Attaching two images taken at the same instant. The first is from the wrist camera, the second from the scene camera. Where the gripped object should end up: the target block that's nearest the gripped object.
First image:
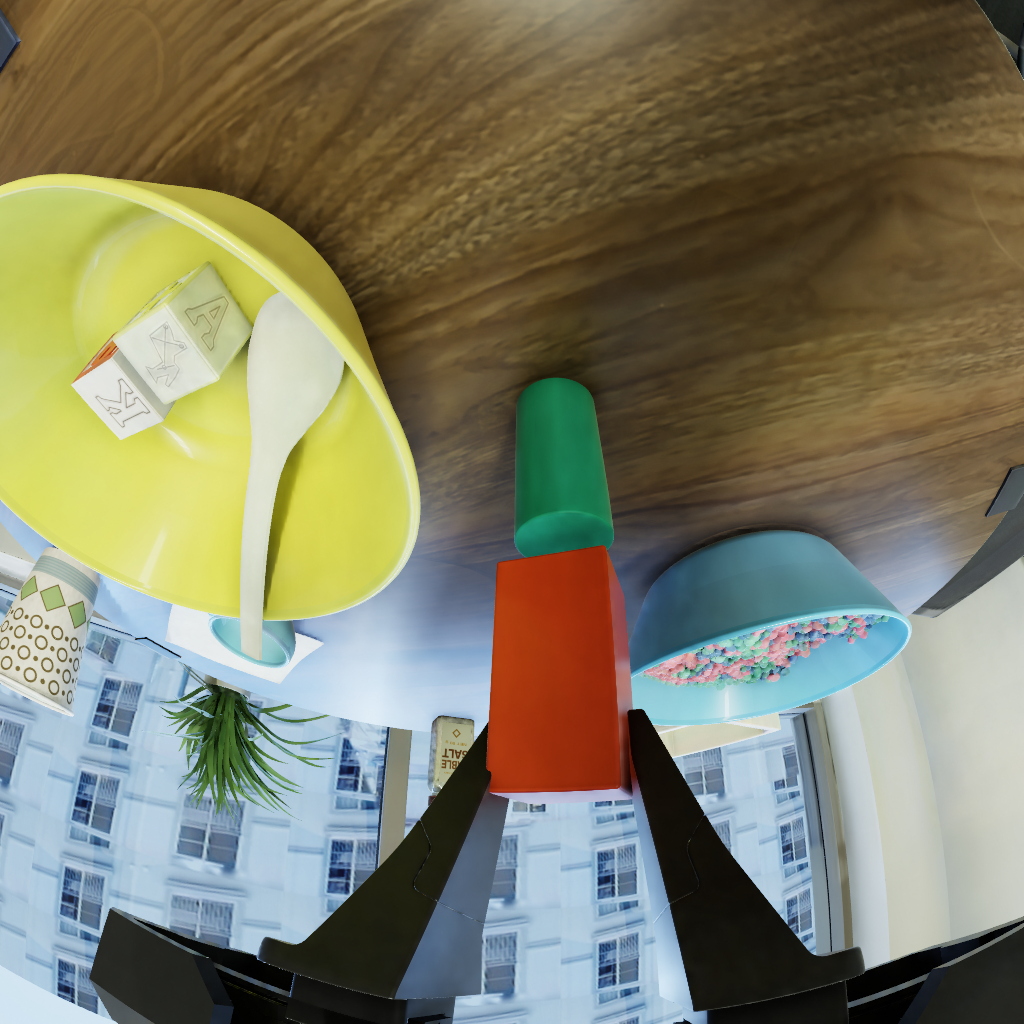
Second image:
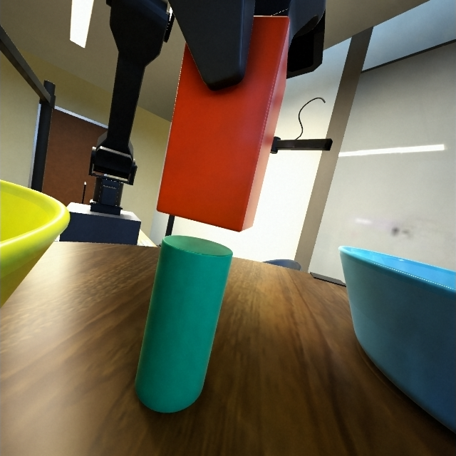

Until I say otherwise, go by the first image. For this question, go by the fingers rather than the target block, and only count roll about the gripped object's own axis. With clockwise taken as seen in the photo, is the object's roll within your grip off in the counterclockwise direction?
Yes
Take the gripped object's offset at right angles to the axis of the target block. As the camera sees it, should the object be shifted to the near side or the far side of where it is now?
the near side
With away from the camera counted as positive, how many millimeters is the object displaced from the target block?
3.2 mm
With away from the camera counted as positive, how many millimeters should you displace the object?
-3.2 mm
